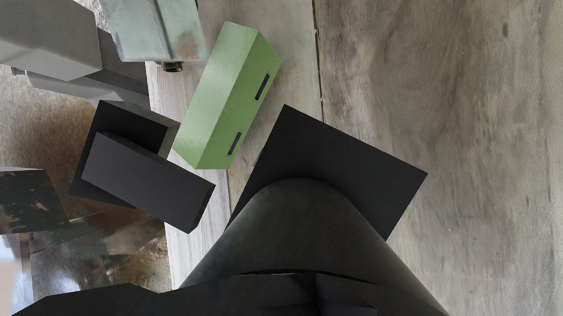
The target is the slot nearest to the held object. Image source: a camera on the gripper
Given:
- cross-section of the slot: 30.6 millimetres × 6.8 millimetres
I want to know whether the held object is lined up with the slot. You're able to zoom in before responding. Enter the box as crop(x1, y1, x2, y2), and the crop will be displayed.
crop(190, 80, 290, 180)
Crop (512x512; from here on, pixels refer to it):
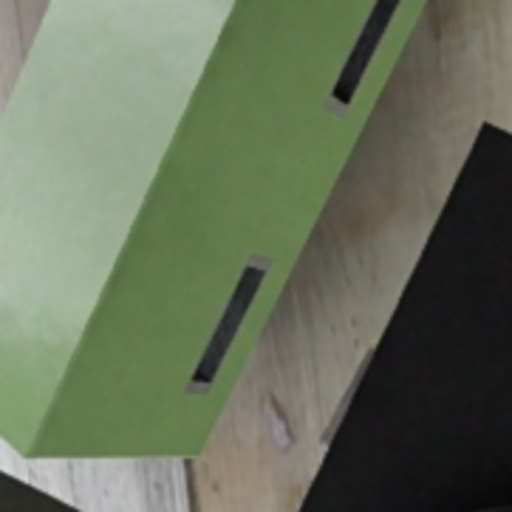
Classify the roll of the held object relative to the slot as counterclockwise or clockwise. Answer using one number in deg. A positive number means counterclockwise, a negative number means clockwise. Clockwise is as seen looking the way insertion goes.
-1
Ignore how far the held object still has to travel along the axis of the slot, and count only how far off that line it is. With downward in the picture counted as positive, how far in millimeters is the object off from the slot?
-3.0 mm
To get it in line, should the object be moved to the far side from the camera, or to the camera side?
To the camera side, 6.2 mm.
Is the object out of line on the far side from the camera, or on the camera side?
On the far side from the camera, 6.2 mm.
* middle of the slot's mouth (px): [228, 325]
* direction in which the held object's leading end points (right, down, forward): [-0.77, -0.51, 0.38]
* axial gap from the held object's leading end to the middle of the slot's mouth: 33.1 mm
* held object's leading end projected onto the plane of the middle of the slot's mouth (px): [249, 325]
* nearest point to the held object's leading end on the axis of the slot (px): [328, 396]
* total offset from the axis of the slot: 6.9 mm
